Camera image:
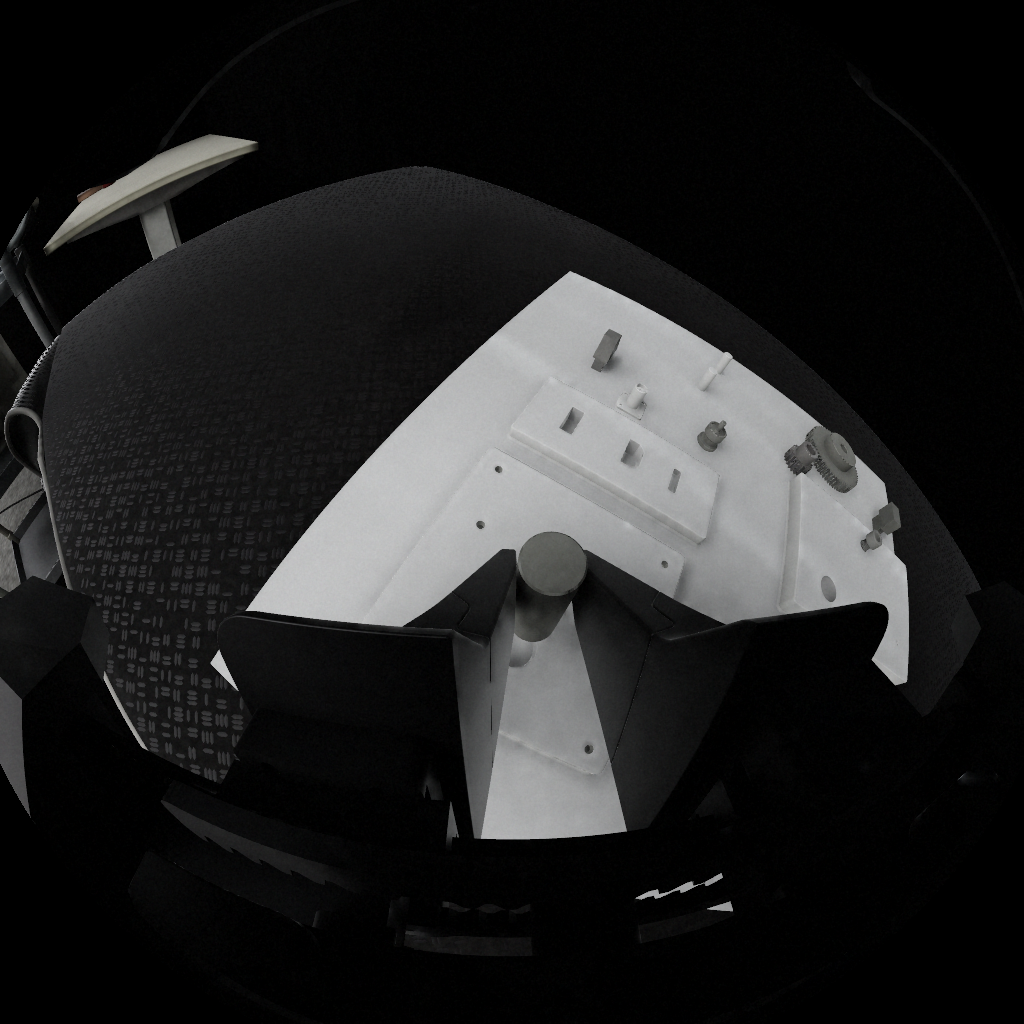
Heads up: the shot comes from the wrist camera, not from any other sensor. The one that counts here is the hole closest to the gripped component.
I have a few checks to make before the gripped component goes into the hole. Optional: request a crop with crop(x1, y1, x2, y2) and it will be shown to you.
crop(420, 510, 610, 700)
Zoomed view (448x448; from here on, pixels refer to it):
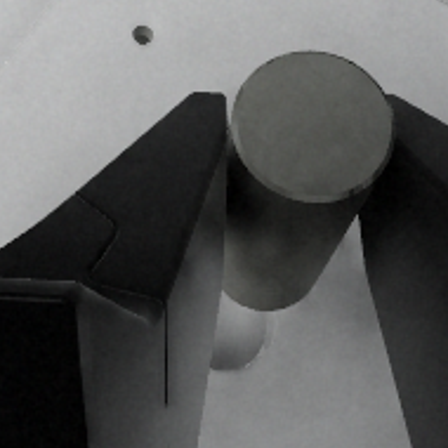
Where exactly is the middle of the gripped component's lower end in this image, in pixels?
[265, 258]
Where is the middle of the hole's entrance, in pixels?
[224, 319]
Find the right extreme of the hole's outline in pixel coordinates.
[276, 320]
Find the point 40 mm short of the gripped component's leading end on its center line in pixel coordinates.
[302, 158]
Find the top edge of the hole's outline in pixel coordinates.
[224, 268]
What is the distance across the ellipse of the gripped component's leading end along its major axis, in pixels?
111 px
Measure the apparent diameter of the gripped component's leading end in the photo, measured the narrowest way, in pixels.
105 px
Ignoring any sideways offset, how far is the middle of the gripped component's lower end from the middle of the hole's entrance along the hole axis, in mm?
Hard to tell when looking along the axis: about 19 to 35 mm. A look from the side would help.
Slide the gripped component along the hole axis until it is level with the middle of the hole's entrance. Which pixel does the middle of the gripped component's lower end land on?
[237, 284]
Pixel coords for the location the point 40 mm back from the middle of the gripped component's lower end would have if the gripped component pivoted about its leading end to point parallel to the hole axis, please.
[350, 178]
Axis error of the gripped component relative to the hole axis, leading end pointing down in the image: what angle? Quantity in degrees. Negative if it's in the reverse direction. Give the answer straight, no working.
3.1
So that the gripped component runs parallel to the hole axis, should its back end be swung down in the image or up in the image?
down
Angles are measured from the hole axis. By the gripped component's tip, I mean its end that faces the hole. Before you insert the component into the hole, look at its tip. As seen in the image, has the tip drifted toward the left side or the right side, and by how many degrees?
The right side, 7.4 degrees
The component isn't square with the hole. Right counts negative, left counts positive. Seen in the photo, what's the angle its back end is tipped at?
7.4°
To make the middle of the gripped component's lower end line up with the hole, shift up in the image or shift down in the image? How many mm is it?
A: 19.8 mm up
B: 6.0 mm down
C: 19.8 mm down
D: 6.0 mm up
B
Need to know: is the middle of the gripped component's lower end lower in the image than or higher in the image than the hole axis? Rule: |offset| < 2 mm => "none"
higher
